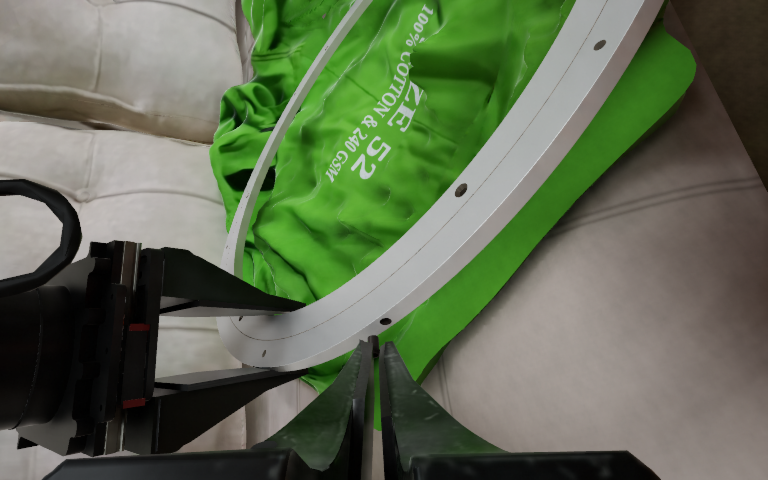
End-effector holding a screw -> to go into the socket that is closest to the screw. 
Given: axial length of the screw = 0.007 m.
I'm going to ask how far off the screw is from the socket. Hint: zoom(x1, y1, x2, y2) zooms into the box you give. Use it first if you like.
zoom(320, 280, 420, 380)
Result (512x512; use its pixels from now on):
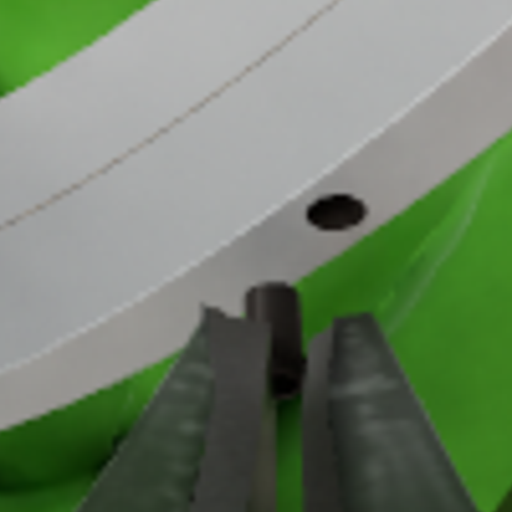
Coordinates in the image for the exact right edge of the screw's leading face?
[300, 296]
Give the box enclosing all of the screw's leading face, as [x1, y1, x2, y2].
[243, 282, 299, 314]
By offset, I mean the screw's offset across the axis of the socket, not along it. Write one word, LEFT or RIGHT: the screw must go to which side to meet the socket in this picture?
RIGHT
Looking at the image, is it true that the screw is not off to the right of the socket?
Yes
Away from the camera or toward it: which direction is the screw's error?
Away from the camera.
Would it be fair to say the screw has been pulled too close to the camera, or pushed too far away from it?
pushed
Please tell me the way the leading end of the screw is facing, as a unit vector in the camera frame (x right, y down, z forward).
[-0.07, -0.70, 0.71]
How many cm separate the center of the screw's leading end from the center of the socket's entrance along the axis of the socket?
0.3 cm
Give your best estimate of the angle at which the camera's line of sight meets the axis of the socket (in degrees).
56 degrees
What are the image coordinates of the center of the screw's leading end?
[271, 298]
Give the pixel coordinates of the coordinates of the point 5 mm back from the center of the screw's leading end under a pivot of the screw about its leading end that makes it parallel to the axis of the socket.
[275, 359]
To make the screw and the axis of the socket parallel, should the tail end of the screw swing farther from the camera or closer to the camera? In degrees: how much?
0 degrees
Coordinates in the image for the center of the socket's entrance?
[336, 212]
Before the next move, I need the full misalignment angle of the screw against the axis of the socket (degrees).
0 degrees
